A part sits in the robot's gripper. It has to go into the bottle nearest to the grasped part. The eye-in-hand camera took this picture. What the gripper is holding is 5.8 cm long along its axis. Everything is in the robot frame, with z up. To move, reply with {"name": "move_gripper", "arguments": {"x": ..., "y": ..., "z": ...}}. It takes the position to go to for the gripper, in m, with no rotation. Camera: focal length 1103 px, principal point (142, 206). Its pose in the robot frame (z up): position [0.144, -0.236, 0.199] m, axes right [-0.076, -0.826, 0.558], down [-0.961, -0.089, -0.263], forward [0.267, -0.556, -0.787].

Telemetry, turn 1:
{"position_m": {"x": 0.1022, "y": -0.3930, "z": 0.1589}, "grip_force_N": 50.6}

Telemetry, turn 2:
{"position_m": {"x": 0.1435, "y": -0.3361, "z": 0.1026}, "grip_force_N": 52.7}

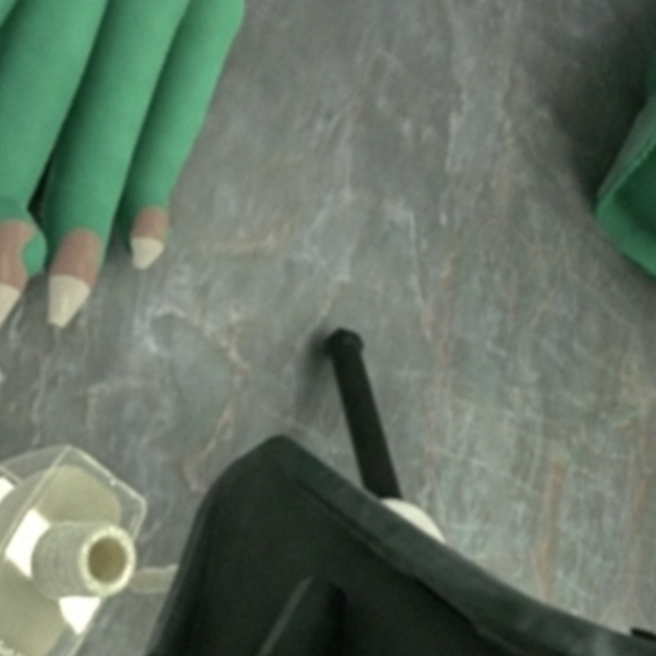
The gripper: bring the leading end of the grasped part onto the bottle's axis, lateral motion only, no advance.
{"name": "move_gripper", "arguments": {"x": 0.1466, "y": -0.3362, "z": 0.1026}}
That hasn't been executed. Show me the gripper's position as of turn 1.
{"x": 0.1022, "y": -0.3930, "z": 0.1589}
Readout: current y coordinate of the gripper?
-0.3361 m
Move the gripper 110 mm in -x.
{"name": "move_gripper", "arguments": {"x": 0.0335, "y": -0.3361, "z": 0.1026}}
